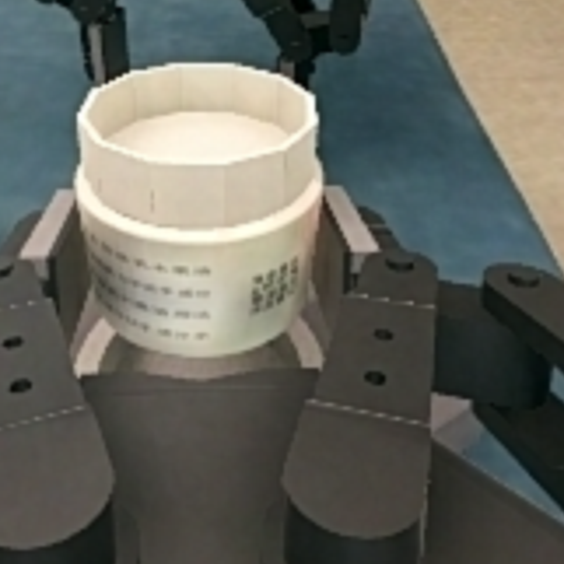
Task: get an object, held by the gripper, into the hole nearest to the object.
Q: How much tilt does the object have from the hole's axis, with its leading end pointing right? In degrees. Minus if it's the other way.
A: 0

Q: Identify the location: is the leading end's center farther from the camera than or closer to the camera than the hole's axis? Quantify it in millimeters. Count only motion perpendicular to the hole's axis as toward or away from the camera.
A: Closer, 0.1 mm

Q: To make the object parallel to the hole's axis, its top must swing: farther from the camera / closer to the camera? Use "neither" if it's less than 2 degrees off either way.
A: Closer

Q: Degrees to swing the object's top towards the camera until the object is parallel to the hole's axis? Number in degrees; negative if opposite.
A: 10
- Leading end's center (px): [201, 280]
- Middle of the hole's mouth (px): [200, 374]
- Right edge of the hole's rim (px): [302, 371]
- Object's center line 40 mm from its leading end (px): [199, 124]
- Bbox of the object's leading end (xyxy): [94, 220, 308, 361]
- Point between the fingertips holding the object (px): [201, 233]
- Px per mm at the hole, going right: 3.9
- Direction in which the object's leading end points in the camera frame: [0.00, 0.90, 0.43]
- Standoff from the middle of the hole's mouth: 36.2 mm
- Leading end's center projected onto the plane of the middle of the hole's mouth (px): [202, 374]
